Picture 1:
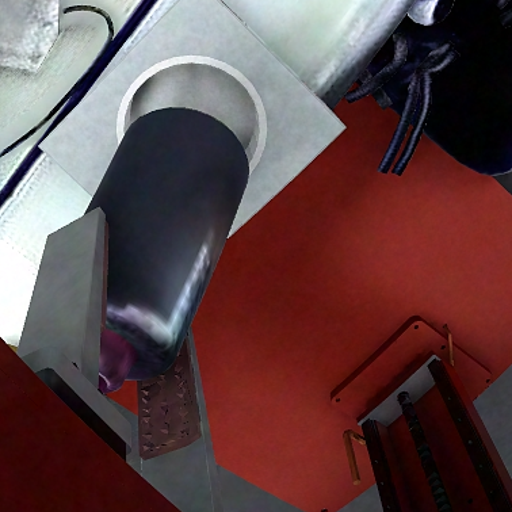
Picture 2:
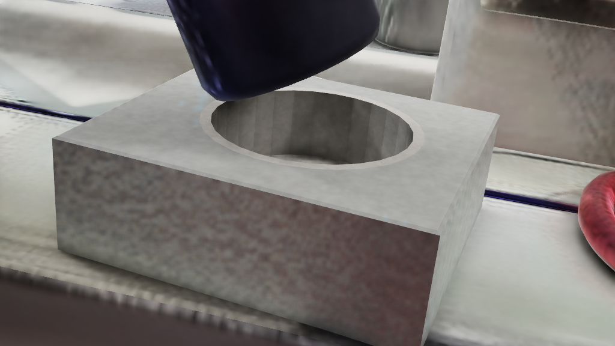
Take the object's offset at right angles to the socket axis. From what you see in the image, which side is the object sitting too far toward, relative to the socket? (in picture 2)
The left
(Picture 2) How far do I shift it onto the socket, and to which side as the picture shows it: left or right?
6.5 mm to the right
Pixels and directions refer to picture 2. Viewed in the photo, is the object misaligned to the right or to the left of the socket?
Left
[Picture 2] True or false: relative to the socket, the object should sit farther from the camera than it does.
True
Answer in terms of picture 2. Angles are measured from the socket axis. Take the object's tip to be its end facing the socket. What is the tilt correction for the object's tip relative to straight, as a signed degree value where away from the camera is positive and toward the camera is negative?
+3°
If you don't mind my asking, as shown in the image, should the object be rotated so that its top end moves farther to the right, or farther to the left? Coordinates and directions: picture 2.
Its top end should move 26° farther to the right.
